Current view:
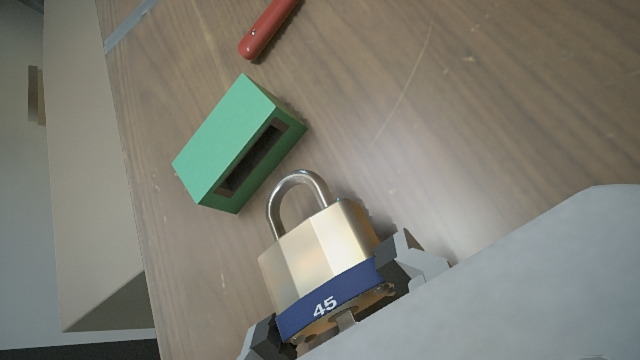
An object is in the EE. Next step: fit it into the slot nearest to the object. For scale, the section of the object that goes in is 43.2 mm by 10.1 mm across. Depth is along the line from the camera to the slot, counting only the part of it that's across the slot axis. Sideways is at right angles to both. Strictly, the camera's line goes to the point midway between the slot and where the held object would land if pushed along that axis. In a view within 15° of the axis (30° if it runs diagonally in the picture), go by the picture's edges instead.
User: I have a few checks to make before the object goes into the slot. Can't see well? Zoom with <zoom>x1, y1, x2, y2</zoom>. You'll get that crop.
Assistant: <zoom>160, 0, 520, 360</zoom>
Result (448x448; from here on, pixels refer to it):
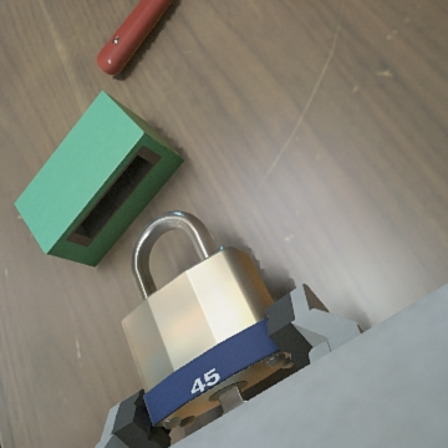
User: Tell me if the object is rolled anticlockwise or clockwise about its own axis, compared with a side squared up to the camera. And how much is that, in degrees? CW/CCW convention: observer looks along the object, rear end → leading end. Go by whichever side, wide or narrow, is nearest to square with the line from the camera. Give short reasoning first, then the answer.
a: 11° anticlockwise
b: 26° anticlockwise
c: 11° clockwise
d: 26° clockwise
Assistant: Across its leading end, its midline runs from (141, 230) to (168, 209)
Square to the camera, that would run from (137, 227) to (171, 212)
So it's rolled about 26° anticlockwise
=> b
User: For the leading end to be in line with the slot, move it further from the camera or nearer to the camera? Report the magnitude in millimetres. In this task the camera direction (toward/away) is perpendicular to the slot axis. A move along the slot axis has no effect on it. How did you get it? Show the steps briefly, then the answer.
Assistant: Leading end at (154, 220), slot at (113, 198)
Gap along the axis ≈ 29.8 mm
Pushed straight in, it lands at (118, 177)
Its miss has a component of 13.4 px nearer to the camera
Scale that way ≈ 1.56 px/mm
Offset = 13.4 / 1.56 = 8.6 mm
=> Further, 8.6 mm
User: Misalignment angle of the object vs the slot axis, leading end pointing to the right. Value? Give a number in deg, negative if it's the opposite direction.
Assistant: +14
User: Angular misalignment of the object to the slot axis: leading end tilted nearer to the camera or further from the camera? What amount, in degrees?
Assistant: Nearer, 3°
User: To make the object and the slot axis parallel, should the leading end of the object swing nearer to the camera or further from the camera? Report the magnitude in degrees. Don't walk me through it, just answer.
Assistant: Further, 3°
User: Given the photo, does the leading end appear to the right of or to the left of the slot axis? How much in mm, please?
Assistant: Right, 7.3 mm
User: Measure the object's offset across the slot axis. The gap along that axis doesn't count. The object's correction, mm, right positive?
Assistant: -7.3 mm
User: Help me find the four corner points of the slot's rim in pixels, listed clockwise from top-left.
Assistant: (137, 154), (153, 164), (92, 238), (73, 232)
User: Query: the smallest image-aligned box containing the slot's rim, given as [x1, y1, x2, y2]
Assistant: [73, 154, 153, 238]
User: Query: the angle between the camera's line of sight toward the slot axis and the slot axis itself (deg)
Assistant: 48°
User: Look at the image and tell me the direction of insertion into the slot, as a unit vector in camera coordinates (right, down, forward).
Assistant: [-0.57, -0.62, 0.54]
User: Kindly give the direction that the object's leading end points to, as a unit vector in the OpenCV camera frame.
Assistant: [-0.38, -0.78, 0.50]
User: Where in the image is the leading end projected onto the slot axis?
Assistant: (148, 241)
